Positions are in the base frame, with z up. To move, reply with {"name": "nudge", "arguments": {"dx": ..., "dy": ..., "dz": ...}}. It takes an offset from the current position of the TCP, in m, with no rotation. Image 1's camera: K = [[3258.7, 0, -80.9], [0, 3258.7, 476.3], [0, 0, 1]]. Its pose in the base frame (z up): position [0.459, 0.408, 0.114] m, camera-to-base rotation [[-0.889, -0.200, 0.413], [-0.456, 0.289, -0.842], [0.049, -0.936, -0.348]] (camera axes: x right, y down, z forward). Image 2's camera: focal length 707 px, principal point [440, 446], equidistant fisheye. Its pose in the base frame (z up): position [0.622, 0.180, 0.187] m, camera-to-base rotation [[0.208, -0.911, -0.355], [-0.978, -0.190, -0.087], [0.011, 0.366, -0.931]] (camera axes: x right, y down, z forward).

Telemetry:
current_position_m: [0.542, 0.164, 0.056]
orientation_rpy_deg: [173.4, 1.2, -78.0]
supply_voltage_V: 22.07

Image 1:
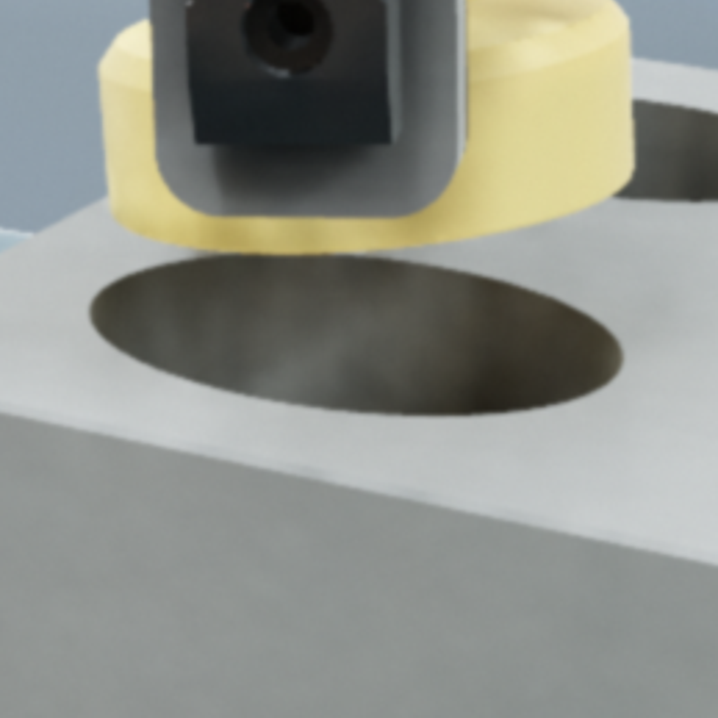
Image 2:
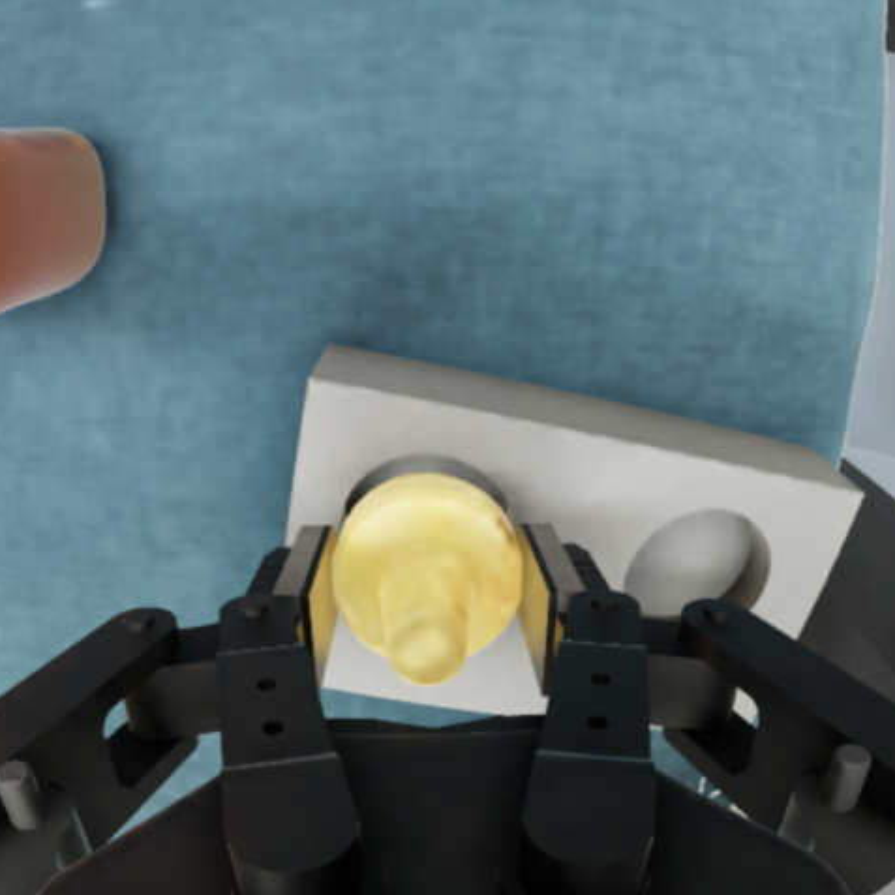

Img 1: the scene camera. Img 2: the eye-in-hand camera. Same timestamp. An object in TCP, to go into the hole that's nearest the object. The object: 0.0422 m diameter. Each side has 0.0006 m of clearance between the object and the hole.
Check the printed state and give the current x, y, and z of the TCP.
[0.542, 0.164, 0.056]
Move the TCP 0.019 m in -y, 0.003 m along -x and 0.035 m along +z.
{"name": "nudge", "arguments": {"dx": -0.003, "dy": -0.019, "dz": 0.035}}
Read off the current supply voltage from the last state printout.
22.07 V
